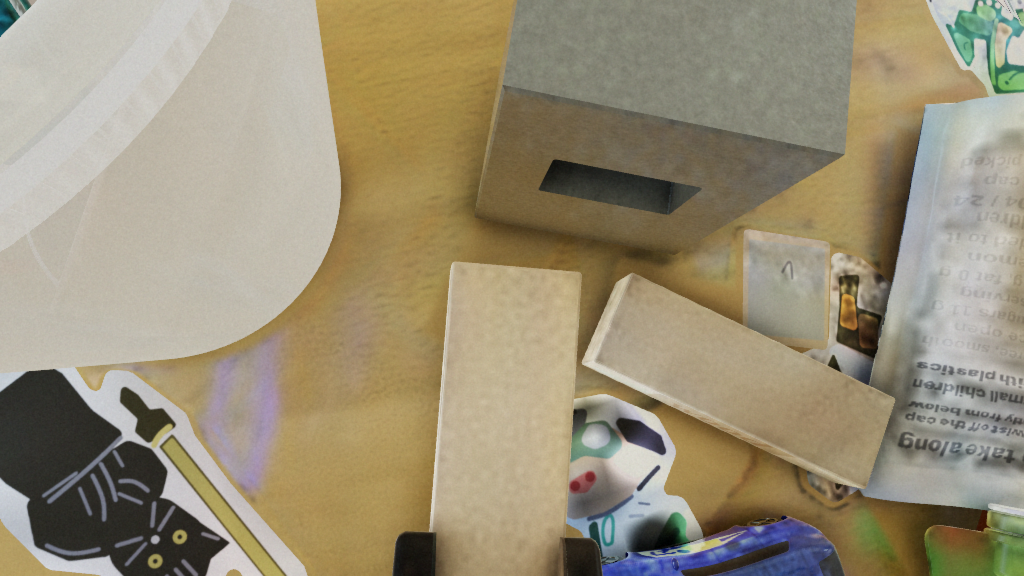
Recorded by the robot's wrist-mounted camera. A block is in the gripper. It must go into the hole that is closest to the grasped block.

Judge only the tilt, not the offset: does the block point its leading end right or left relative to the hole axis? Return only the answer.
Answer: Left

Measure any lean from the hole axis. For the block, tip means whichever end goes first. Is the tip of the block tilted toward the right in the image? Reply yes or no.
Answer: no

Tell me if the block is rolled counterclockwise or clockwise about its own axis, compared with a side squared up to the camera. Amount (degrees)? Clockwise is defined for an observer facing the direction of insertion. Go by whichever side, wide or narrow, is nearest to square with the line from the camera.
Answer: Clockwise, 6°

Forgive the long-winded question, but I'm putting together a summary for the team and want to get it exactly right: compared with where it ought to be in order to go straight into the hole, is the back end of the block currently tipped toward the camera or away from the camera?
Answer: Away

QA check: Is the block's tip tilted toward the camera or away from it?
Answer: The tip is tilted 5° toward the camera.

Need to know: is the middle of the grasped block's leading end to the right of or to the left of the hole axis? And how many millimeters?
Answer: Left, 18.1 mm

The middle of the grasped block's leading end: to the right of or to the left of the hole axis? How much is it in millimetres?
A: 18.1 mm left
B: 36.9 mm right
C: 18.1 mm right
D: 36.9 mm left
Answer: A

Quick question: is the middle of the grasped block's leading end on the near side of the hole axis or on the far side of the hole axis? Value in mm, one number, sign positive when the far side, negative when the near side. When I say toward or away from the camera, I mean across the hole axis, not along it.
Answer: -6.1

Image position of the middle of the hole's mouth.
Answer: (615, 189)

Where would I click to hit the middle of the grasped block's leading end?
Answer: (513, 270)

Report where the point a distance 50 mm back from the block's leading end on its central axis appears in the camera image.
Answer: (495, 529)

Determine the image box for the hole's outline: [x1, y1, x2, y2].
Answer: [537, 158, 703, 215]

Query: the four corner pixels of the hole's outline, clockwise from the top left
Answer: (553, 158), (703, 188), (668, 215), (537, 190)

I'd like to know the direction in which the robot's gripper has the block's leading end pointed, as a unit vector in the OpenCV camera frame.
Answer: [0.07, -0.99, 0.09]

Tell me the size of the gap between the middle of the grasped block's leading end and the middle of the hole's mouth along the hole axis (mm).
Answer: 21.8 mm

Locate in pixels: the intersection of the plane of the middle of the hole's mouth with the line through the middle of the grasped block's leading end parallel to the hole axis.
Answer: (530, 167)

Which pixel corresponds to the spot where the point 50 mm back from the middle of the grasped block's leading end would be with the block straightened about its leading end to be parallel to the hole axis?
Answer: (470, 532)

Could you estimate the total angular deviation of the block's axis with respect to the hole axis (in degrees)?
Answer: 7°
